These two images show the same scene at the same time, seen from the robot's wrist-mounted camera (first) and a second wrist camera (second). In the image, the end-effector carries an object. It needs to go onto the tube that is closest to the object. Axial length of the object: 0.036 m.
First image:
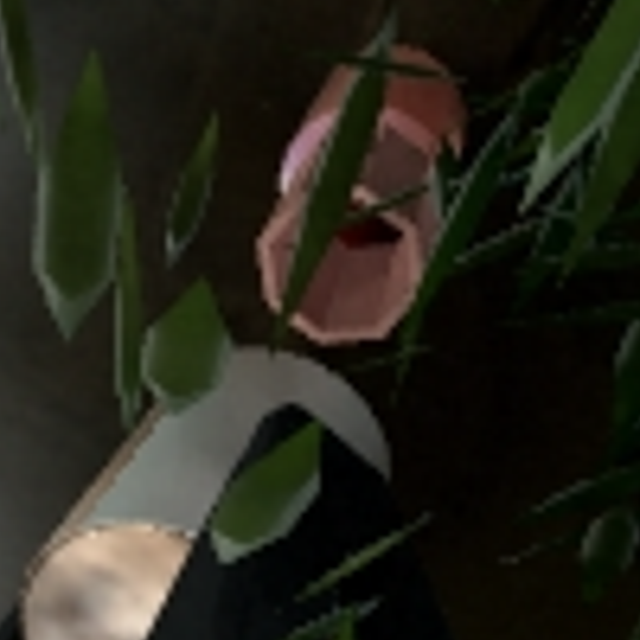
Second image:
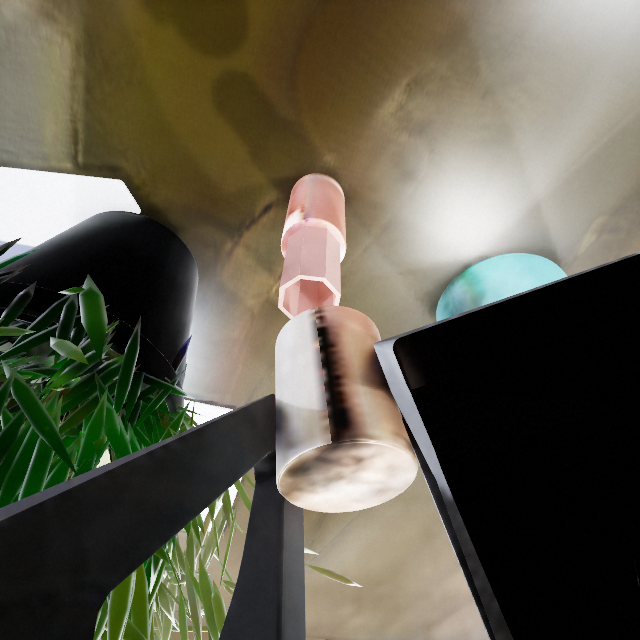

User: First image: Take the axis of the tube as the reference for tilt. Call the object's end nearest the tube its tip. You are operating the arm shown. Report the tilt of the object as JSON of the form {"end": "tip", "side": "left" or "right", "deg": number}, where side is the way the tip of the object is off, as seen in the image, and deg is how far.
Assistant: {"end": "tip", "side": "right", "deg": 6}

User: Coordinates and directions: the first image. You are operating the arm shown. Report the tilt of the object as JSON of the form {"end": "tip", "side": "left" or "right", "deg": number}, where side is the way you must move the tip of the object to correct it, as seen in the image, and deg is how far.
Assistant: {"end": "tip", "side": "left", "deg": 6}

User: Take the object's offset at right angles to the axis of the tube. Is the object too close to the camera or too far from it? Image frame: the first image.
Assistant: Too far

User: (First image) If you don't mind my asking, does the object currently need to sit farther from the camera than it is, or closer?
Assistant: closer

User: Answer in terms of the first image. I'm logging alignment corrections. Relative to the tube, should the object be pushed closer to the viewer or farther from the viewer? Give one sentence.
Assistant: It should be pushed closer to the viewer.

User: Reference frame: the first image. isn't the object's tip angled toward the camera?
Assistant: yes

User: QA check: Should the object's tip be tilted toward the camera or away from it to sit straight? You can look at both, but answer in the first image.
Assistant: The tip should be tilted 4° away from the camera.
